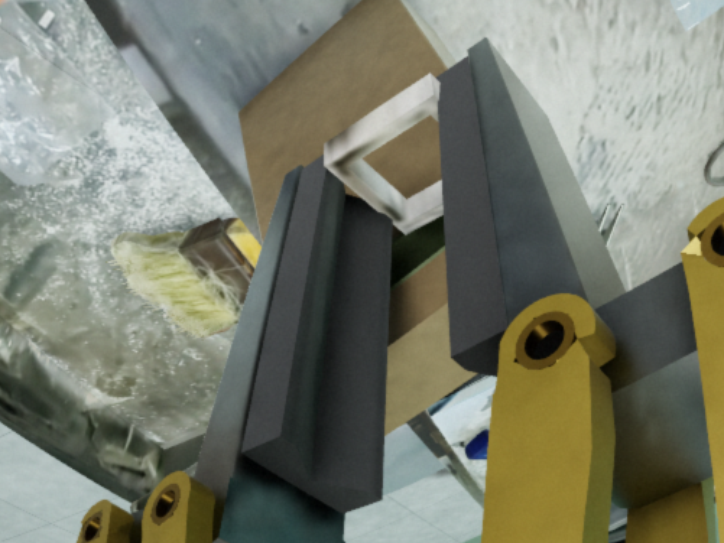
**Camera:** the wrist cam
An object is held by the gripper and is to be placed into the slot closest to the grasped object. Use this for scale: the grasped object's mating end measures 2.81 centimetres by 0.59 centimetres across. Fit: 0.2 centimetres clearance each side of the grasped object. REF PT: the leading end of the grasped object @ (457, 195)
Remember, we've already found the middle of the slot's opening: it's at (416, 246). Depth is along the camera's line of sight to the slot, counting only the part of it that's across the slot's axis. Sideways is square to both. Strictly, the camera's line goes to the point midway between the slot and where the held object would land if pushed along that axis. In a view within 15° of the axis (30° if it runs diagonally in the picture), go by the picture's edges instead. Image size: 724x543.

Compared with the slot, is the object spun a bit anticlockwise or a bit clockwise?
clockwise

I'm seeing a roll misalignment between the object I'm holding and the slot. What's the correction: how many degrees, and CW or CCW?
15° CCW

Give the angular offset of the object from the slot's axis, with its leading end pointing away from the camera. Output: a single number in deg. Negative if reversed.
-1

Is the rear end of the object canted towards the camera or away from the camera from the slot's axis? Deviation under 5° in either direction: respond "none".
none

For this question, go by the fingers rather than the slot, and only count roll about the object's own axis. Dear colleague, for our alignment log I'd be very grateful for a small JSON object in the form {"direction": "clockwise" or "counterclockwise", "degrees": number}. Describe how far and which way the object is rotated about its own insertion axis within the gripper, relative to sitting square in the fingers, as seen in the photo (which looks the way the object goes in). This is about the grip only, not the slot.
{"direction": "clockwise", "degrees": 5}

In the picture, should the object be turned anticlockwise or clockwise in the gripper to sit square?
anticlockwise

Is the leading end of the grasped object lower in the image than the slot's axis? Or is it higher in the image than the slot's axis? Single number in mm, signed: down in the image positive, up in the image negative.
-14

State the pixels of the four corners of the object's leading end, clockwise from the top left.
(403, 213), (511, 154), (516, 175), (405, 234)

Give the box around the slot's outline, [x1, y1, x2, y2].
[354, 184, 484, 307]

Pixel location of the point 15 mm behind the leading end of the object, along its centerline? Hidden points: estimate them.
(413, 159)

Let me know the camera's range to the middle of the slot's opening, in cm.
14.7 cm

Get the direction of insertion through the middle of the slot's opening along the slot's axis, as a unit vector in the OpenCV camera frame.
[0.58, 0.51, 0.63]

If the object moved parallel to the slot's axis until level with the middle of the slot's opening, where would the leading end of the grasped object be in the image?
(458, 196)

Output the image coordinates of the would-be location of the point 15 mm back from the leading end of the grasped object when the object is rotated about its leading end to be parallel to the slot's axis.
(415, 158)

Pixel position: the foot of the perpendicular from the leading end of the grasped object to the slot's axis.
(414, 245)
